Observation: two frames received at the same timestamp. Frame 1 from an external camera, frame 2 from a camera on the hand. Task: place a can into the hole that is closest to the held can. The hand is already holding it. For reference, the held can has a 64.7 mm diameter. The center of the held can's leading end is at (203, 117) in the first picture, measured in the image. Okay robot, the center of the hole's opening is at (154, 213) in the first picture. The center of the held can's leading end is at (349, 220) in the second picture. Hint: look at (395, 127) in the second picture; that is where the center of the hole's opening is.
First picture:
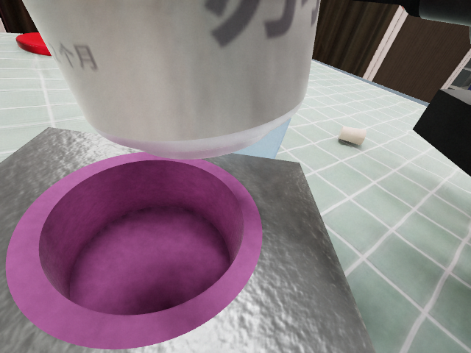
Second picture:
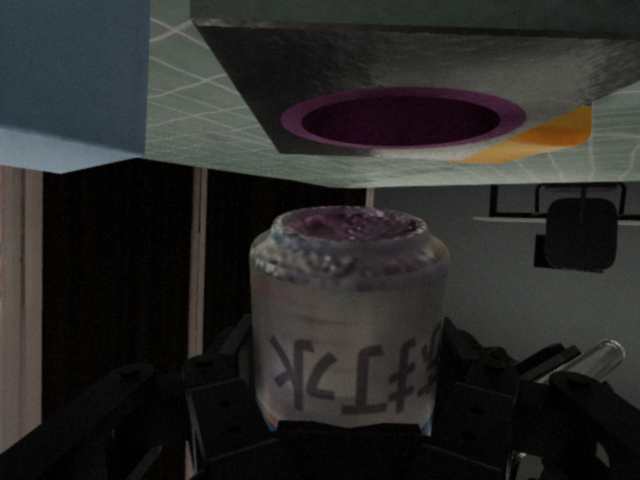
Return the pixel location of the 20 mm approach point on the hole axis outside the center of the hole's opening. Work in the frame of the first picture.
(151, 172)
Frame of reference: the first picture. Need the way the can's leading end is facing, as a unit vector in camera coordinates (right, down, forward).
[0.06, 0.76, 0.65]
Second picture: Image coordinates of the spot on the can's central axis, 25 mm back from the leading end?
(346, 291)
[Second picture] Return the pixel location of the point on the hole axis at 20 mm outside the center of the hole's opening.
(393, 183)
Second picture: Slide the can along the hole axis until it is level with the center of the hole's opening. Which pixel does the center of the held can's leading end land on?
(353, 115)
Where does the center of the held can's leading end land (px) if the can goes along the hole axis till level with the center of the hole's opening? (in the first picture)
(196, 189)
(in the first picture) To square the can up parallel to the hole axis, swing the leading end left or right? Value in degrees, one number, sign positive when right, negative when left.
-13
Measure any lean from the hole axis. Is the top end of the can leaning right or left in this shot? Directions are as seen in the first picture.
Left.
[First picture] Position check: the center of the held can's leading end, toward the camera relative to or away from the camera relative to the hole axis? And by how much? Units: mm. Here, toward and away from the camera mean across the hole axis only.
Away, 13.6 mm
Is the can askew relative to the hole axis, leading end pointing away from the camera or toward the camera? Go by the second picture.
Toward
